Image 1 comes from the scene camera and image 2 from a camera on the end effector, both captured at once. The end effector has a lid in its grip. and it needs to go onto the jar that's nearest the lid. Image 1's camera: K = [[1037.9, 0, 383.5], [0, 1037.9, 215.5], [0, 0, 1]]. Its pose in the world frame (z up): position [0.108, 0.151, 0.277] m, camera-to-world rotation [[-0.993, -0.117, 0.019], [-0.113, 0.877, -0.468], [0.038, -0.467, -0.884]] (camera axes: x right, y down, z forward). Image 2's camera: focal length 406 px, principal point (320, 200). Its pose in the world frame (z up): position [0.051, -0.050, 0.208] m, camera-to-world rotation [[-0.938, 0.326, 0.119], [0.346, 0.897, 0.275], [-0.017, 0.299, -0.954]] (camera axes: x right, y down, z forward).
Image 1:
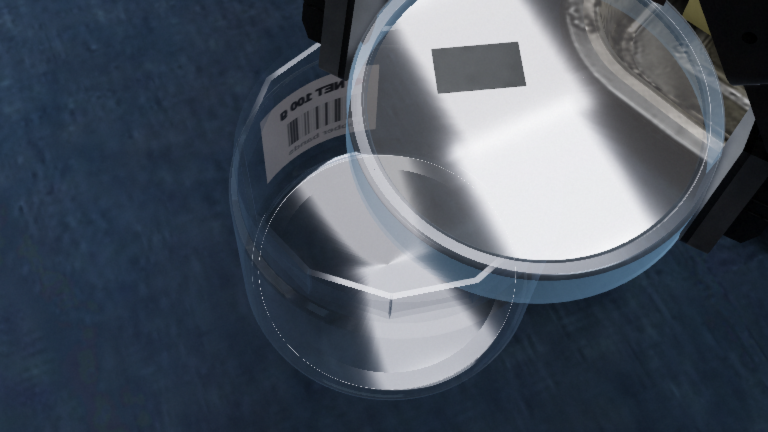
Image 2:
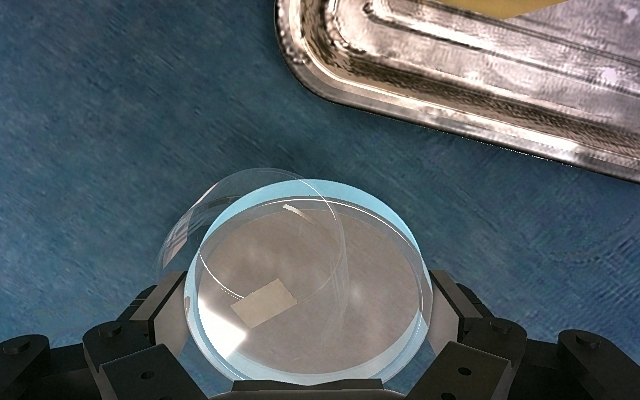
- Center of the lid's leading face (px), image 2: (309, 287)
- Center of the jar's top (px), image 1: (397, 151)
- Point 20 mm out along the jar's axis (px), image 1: (401, 104)
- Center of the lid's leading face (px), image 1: (526, 131)
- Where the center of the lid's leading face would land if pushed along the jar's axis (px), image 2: (310, 275)

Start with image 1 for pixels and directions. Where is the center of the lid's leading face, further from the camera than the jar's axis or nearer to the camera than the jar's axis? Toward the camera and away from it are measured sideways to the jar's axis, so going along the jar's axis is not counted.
Further

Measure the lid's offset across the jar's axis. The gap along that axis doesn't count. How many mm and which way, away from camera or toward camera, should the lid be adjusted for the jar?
6.3 mm toward the camera.
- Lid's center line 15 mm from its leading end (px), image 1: (536, 99)
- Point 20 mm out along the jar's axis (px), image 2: (234, 336)

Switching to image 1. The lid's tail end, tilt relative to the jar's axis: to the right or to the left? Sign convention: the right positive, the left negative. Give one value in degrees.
-0.4
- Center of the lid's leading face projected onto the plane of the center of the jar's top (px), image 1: (520, 151)
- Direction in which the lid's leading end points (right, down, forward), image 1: [-0.01, 0.39, 0.92]
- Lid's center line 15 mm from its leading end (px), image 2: (308, 313)
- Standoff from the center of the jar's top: 9.0 mm
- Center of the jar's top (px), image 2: (245, 305)

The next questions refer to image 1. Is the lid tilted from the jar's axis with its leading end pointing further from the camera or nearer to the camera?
Further

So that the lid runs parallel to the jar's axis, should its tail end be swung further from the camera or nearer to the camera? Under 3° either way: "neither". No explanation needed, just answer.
Further

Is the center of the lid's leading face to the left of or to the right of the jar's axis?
Right
